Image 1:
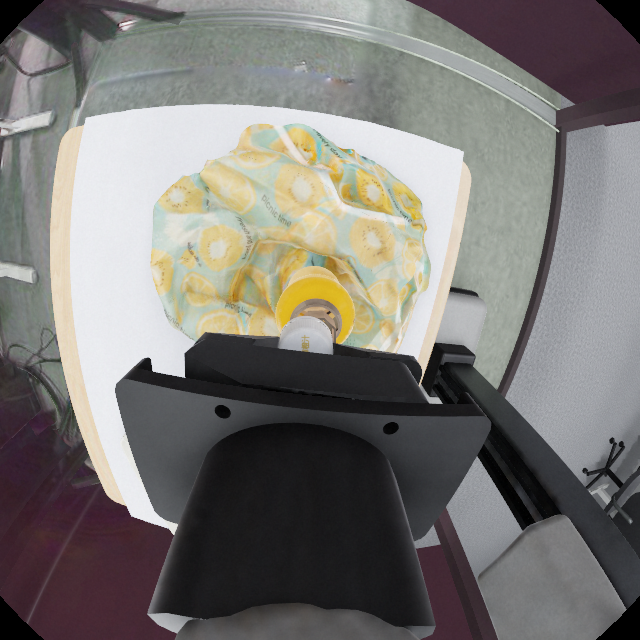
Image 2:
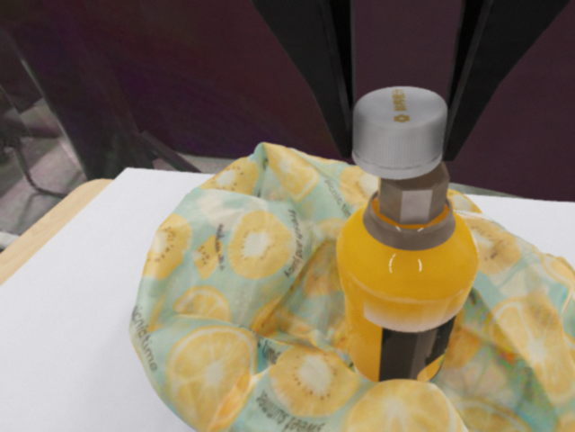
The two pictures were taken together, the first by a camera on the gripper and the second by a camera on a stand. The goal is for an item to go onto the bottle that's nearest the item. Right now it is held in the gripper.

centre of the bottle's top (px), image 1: [316, 336]
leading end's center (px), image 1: [305, 340]
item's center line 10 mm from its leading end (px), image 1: [305, 347]
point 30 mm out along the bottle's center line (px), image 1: [317, 358]
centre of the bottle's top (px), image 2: [412, 170]
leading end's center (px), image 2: [395, 153]
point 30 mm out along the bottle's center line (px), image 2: [421, 92]
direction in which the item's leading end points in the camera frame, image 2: [0.13, 0.74, 0.66]
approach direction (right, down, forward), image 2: [0.12, 0.75, 0.64]
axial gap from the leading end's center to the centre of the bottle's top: 7.3 mm
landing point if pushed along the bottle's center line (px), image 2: [394, 170]
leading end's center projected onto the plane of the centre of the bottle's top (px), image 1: [305, 336]
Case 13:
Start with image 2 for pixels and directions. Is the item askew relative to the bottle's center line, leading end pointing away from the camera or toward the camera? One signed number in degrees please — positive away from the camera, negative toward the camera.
1
